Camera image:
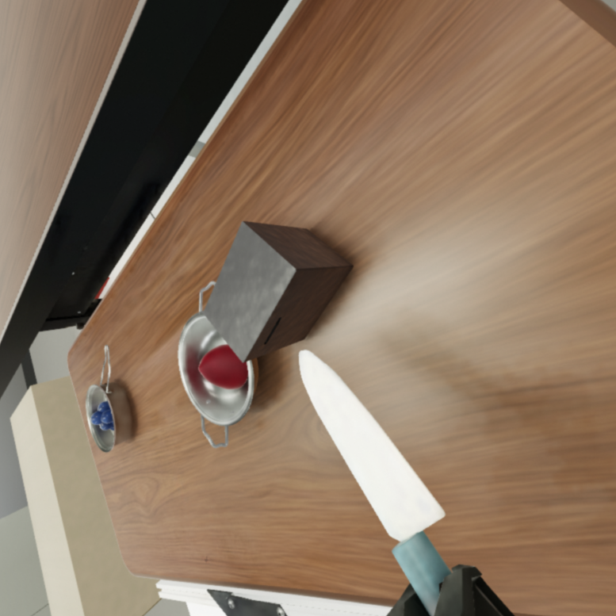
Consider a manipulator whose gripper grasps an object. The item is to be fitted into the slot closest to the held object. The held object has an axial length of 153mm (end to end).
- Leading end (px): [300, 351]
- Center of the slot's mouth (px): [272, 331]
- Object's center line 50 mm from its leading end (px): [357, 442]
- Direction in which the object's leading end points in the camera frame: [-0.44, -0.63, 0.63]
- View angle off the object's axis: 61 degrees
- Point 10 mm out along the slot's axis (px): [283, 342]
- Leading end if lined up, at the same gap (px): [300, 361]
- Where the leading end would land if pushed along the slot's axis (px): [270, 319]
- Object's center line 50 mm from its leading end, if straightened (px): [374, 430]
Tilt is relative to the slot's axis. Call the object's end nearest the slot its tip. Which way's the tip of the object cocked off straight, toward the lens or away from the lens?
Away
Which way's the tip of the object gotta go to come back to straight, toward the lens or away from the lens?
Toward
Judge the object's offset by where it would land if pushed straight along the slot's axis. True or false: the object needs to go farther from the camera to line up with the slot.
True
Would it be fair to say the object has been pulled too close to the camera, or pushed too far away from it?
pulled
